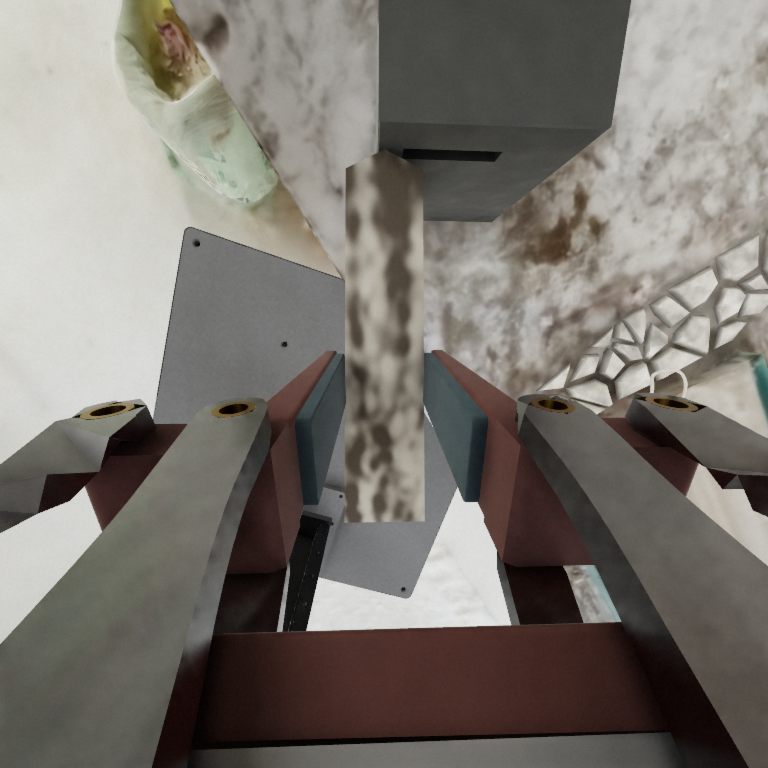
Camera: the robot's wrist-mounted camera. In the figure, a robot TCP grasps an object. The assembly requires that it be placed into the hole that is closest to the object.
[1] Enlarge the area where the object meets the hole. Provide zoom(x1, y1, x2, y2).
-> zoom(80, 30, 530, 480)
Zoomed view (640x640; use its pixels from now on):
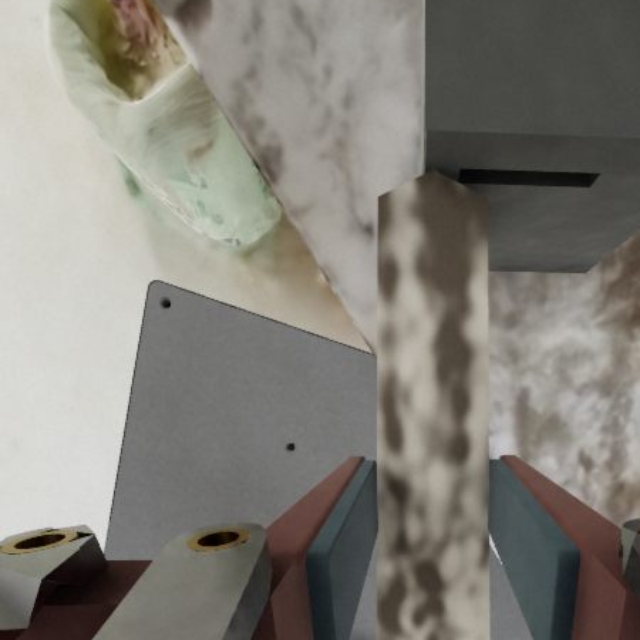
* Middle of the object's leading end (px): (432, 171)
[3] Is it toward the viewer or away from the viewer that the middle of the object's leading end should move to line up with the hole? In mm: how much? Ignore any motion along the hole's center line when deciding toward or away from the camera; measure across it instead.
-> 5 mm away
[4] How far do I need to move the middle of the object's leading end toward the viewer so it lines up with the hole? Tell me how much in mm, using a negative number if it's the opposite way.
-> -5
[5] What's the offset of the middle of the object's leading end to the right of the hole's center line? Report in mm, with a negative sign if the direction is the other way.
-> -21
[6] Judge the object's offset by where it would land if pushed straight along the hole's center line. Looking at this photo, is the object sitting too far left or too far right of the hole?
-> It's sitting too far left.
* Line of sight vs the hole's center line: 65.1°
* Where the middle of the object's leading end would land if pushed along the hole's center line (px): (432, 170)
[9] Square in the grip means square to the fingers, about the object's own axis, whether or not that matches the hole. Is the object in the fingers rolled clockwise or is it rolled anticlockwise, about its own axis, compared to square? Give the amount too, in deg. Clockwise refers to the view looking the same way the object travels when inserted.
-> 0.1° anticlockwise
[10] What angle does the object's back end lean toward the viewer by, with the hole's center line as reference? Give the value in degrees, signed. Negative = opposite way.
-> -4.7
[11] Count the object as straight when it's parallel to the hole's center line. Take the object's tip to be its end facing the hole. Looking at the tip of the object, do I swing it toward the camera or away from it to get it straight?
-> Away
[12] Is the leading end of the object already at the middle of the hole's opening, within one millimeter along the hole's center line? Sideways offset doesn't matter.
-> Yes
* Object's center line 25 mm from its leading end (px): (432, 298)
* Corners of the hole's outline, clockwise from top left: (460, 168), (600, 173), (589, 187), (457, 183)
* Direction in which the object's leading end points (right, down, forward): [0.00, -0.95, -0.30]
